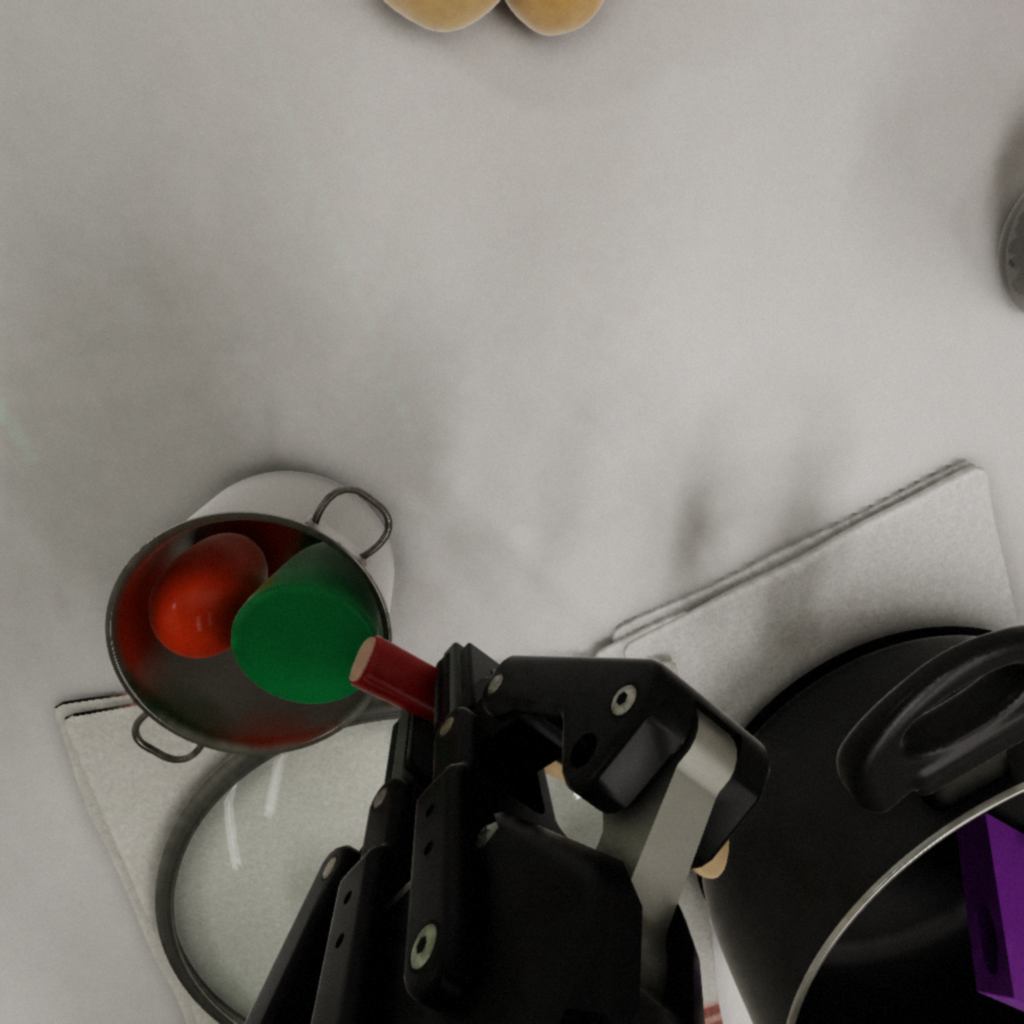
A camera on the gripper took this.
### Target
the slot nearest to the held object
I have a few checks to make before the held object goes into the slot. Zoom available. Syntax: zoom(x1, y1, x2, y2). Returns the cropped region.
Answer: zoom(630, 634, 1020, 1024)
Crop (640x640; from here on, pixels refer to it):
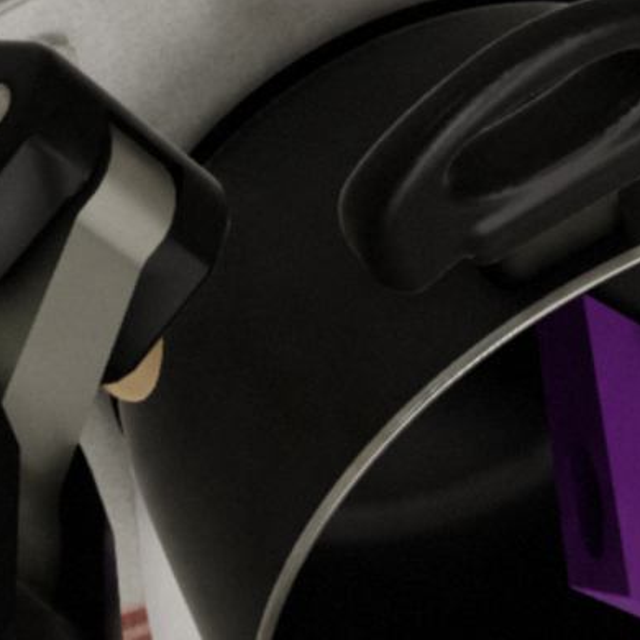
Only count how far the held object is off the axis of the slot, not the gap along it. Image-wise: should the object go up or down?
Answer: Up
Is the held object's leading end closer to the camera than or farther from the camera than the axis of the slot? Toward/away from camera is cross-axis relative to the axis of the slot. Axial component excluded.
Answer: Closer
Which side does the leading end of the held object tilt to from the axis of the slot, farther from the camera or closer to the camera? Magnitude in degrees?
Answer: 13° farther
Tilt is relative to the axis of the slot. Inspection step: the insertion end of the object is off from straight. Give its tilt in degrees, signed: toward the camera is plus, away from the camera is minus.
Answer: -13°
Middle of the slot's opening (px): (587, 496)
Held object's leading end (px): (157, 347)
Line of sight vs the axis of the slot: 30°
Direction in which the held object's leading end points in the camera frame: [0.71, 0.53, 0.45]
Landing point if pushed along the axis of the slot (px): (591, 544)
